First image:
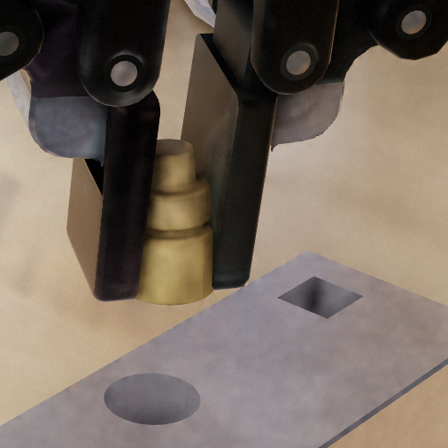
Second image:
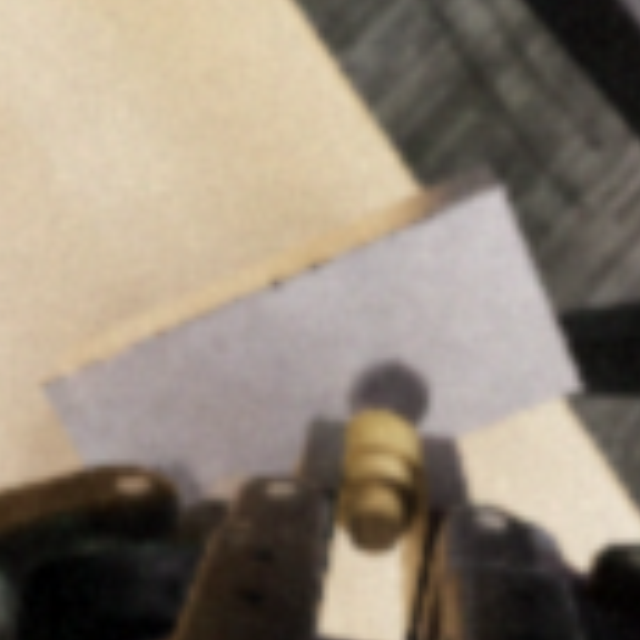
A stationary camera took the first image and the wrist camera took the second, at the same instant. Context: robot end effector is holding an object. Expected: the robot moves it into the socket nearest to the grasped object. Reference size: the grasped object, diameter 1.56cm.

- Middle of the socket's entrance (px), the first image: [152, 398]
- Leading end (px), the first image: [168, 286]
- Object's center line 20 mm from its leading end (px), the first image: [169, 171]
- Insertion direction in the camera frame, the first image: [-0.06, 0.88, 0.47]
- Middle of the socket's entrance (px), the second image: [388, 400]
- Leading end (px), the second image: [376, 449]
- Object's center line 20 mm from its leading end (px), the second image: [374, 516]
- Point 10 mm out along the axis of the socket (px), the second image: [389, 421]
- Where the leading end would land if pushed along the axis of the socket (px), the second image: [375, 402]
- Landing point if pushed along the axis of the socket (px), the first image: [164, 394]

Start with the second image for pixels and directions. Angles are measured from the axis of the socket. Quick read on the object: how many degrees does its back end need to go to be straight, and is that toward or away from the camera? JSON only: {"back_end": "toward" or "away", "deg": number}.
{"back_end": "toward", "deg": 5}

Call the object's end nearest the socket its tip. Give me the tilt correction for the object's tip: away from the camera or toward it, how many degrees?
Away from the camera, 5°

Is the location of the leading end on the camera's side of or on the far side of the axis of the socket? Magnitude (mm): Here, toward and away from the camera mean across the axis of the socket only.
0 mm

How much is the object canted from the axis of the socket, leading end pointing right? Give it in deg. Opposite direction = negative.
+1
